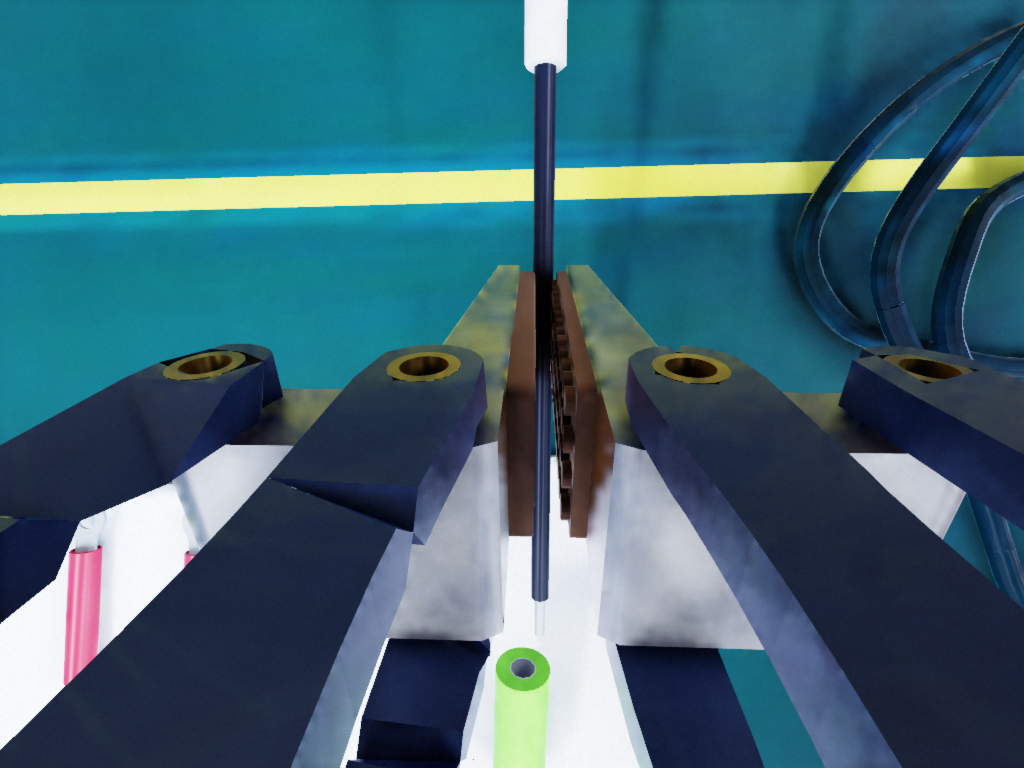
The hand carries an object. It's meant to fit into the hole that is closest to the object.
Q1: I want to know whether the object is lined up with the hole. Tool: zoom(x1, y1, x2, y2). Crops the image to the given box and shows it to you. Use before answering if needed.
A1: zoom(430, 540, 610, 720)
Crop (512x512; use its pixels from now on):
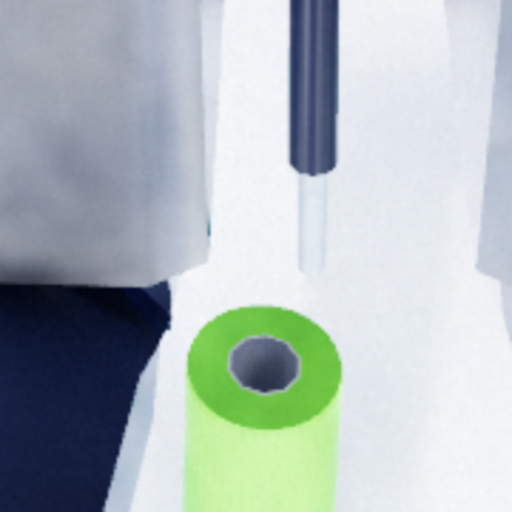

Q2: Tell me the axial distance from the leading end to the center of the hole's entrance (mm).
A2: 12 mm

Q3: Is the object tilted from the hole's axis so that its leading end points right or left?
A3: right

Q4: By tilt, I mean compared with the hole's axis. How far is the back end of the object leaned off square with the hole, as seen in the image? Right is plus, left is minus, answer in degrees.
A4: -2°

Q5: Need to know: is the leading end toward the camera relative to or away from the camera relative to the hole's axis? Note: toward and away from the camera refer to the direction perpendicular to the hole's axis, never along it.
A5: toward

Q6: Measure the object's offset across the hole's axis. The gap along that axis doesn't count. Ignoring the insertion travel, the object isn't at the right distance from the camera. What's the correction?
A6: Move it farther from the camera.

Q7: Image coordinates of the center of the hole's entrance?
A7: [264, 364]

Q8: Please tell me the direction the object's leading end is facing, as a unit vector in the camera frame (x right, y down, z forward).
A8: [0.00, 0.98, 0.22]

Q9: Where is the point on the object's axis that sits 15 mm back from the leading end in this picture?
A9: [313, 104]

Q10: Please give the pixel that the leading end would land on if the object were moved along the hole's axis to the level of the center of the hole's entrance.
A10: [305, 385]
